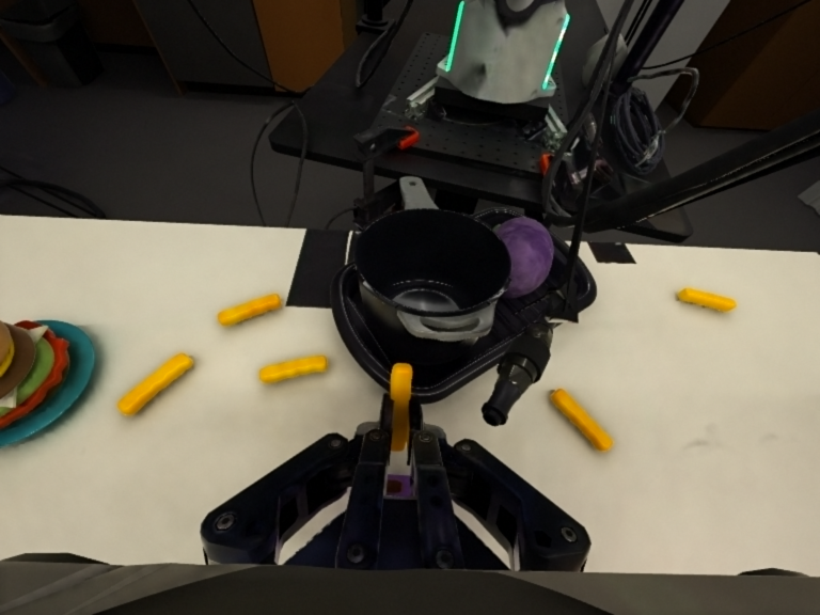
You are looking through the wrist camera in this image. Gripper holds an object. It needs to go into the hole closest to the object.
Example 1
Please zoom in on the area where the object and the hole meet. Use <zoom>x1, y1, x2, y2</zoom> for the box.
<zoom>290, 340, 480, 530</zoom>
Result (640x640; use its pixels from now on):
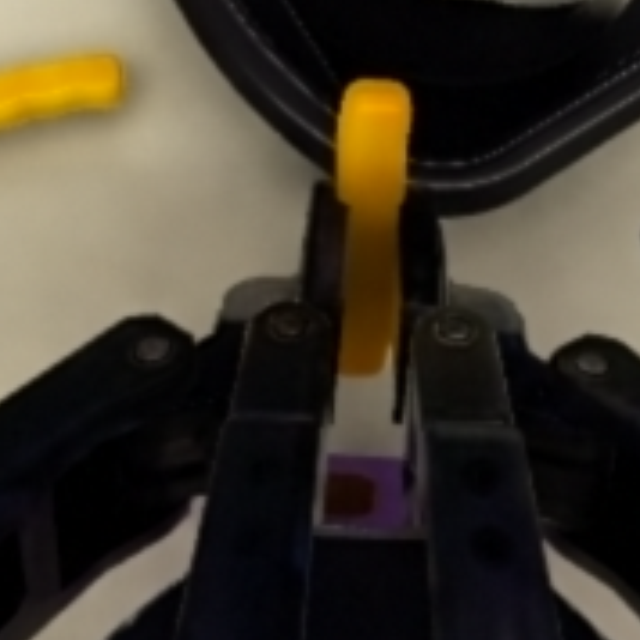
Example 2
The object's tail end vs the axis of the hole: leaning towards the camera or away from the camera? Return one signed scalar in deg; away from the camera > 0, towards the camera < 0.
-12
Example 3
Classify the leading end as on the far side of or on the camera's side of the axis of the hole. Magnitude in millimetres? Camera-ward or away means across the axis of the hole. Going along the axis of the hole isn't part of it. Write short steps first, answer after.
Leading end at (355, 365), hole at (334, 493)
Gap along the axis ≈ 20.7 mm
Pushed straight in, it lands at (346, 480)
Its miss has a component of 13.7 px away from the camera
Scale that way ≈ 2.94 px/mm
Offset = 13.7 / 2.94 = 4.7 mm
So: far side, 4.7 mm
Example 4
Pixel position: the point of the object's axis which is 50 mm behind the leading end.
(376, 106)
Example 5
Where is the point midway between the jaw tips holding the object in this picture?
(368, 229)
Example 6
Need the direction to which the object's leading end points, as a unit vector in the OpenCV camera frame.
[-0.08, 0.98, 0.16]
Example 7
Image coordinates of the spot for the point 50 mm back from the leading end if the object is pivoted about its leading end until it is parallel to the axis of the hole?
(377, 91)
